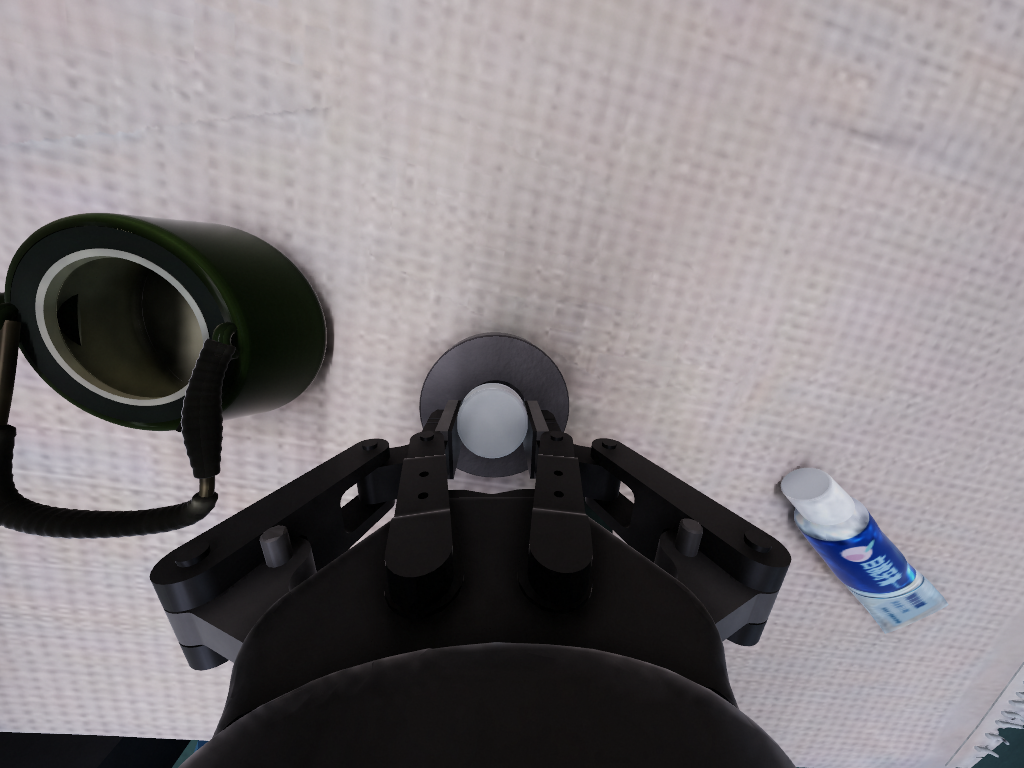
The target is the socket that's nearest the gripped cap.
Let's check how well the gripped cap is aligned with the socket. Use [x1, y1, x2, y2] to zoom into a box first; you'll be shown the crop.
[420, 350, 550, 480]
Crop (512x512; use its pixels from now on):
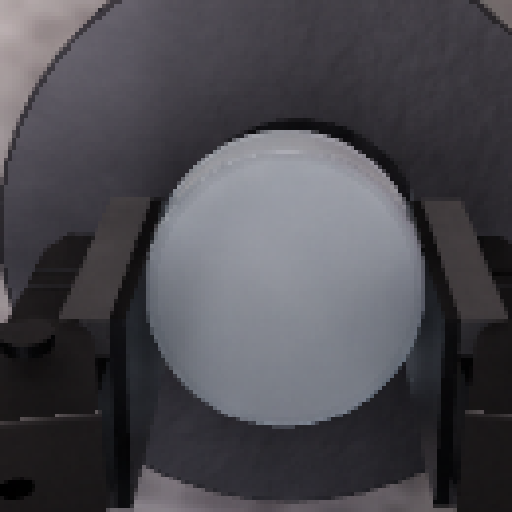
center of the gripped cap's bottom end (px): (286, 260)
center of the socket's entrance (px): (298, 238)
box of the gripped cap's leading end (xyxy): [155, 129, 416, 388]
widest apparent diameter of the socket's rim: 246 px
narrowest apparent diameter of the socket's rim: 232 px
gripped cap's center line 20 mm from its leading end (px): (286, 287)
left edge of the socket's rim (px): (174, 244)
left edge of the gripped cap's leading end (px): (154, 266)
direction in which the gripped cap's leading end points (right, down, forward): [-0.06, -0.05, 1.00]
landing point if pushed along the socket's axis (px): (285, 225)
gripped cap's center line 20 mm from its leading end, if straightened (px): (288, 319)
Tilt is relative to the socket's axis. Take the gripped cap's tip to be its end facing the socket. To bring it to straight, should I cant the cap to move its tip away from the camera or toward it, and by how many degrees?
Tip toward the camera, 11°
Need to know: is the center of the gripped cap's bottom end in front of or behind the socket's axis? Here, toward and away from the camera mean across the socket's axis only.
in front
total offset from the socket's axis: 2.7 mm
